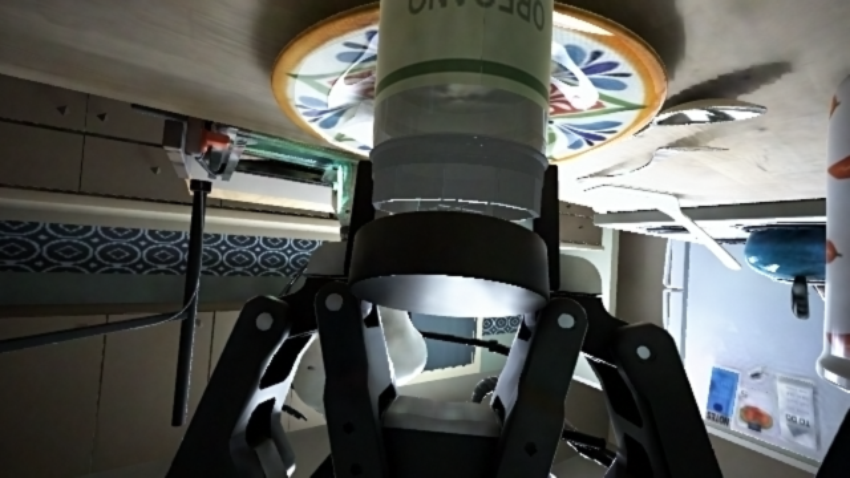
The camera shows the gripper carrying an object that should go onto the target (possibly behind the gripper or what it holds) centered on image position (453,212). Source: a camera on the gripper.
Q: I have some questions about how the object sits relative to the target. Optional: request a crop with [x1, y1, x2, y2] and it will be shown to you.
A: [260, 70, 620, 430]
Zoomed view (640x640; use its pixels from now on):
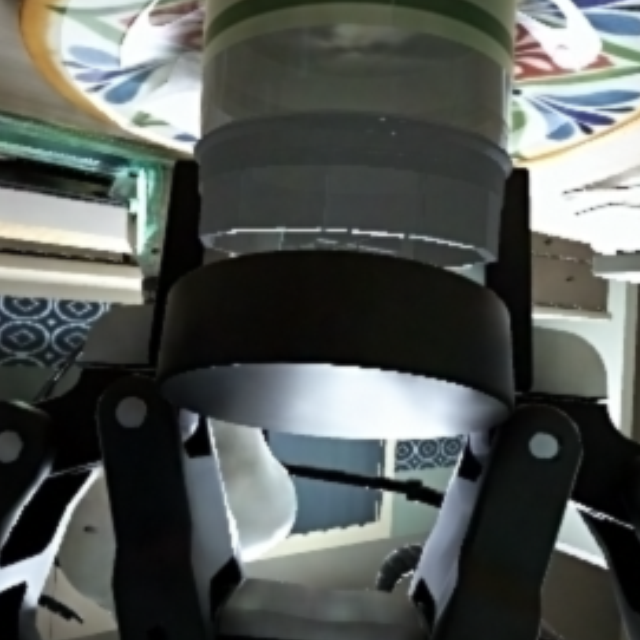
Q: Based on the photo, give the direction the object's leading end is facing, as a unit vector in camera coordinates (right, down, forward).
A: [0.09, -0.92, 0.37]
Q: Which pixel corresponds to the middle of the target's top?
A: (344, 253)
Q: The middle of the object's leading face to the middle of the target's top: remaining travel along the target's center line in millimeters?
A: 10.5 mm
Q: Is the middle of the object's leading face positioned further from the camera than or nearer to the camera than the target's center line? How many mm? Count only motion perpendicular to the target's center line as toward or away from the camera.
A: Can't tell exactly from this view: probably between 7.0 mm nearer and 6.0 mm further. A closer look or another angle would help.
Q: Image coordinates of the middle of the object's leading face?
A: (334, 321)
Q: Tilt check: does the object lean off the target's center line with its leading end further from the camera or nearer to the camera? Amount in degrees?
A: Further, 20°
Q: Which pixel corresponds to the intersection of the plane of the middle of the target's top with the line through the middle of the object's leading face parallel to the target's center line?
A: (339, 253)
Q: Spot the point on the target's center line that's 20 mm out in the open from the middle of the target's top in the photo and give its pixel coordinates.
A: (335, 384)
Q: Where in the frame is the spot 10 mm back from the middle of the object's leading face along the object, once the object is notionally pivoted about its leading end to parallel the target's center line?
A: (330, 387)
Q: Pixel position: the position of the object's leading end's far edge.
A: (332, 366)
